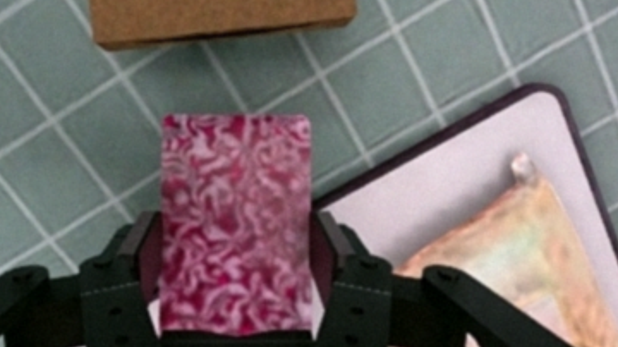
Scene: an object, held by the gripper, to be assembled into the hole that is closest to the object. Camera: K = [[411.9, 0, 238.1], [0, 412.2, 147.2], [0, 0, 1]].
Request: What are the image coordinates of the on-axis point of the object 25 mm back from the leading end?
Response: [236, 179]

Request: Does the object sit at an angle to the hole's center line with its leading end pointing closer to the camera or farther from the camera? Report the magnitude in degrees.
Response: 4.3° farther

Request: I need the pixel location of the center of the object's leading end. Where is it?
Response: [236, 114]

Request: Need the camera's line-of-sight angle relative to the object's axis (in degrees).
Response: 80.5

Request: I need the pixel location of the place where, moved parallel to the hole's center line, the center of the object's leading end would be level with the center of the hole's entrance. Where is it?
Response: [229, 50]

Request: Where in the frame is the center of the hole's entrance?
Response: [227, 34]

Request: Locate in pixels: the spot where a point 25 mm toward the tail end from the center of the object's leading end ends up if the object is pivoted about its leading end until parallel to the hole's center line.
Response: [243, 179]

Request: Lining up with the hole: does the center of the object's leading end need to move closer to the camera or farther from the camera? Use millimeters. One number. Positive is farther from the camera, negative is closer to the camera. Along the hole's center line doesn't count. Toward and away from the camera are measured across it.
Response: -21

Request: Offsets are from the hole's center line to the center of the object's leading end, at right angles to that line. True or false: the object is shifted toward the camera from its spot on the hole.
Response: False

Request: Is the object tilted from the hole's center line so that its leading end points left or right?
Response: right

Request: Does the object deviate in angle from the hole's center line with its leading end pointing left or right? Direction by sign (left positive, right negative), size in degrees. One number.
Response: -6.4

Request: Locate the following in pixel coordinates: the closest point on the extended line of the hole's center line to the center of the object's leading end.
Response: [235, 108]
